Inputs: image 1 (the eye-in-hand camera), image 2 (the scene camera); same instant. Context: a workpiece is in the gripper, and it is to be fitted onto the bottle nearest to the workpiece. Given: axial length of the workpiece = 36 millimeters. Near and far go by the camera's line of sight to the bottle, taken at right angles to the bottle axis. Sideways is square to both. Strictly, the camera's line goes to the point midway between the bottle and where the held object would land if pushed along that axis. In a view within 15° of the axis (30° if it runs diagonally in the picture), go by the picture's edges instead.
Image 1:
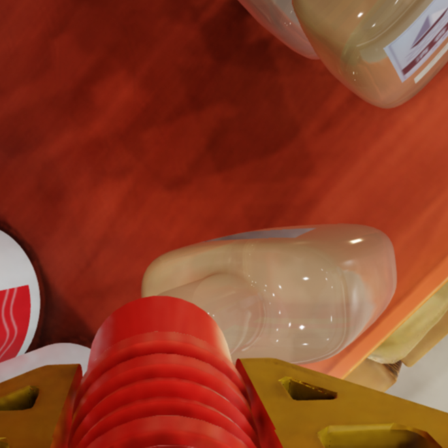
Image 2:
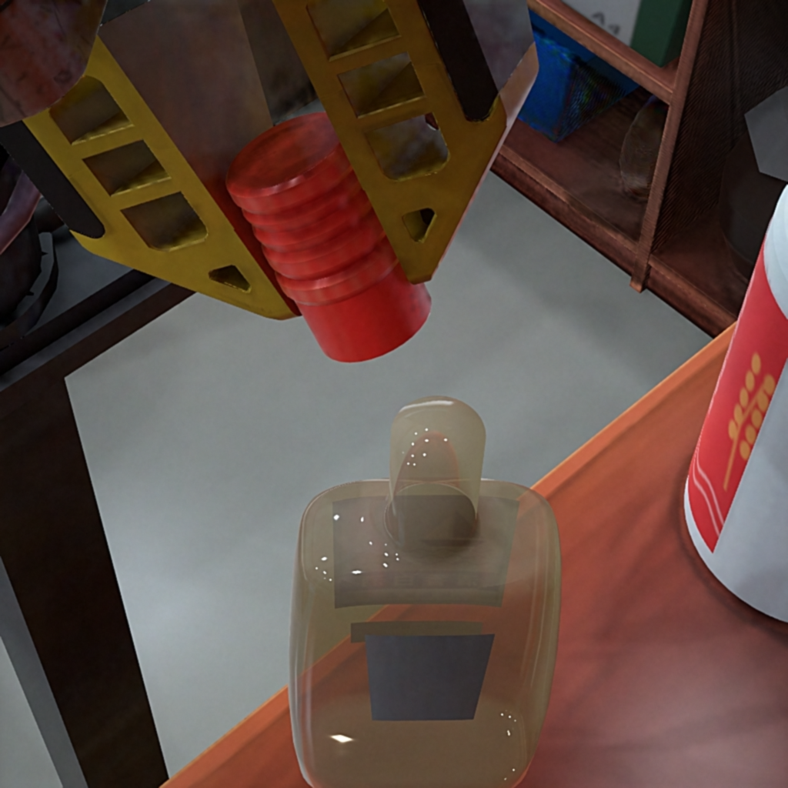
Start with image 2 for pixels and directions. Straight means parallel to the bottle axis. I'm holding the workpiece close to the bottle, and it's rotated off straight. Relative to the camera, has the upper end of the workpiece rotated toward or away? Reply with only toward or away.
away
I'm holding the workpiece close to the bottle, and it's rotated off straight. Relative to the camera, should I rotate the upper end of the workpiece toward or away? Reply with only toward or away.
toward
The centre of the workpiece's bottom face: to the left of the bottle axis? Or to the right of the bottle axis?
left
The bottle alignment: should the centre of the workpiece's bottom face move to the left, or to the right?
right
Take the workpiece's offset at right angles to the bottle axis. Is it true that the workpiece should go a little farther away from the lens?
Yes
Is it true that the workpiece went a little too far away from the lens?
No
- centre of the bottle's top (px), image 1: [180, 334]
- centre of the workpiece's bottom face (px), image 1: [159, 360]
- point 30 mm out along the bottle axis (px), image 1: [111, 368]
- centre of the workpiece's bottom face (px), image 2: [376, 324]
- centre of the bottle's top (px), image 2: [438, 434]
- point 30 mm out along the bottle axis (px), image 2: [446, 337]
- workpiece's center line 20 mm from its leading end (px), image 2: [329, 232]
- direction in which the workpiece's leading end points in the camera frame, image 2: [0.38, 0.73, 0.57]
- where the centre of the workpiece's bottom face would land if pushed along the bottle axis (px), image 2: [374, 448]
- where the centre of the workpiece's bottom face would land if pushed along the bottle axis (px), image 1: [235, 318]
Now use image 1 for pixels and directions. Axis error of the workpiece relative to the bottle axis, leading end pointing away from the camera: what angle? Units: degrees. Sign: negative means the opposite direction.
+16
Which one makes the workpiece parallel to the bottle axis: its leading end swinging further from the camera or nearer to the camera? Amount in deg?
16° nearer
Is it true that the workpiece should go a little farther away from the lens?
Yes
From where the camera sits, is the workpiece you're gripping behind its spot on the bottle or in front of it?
In front
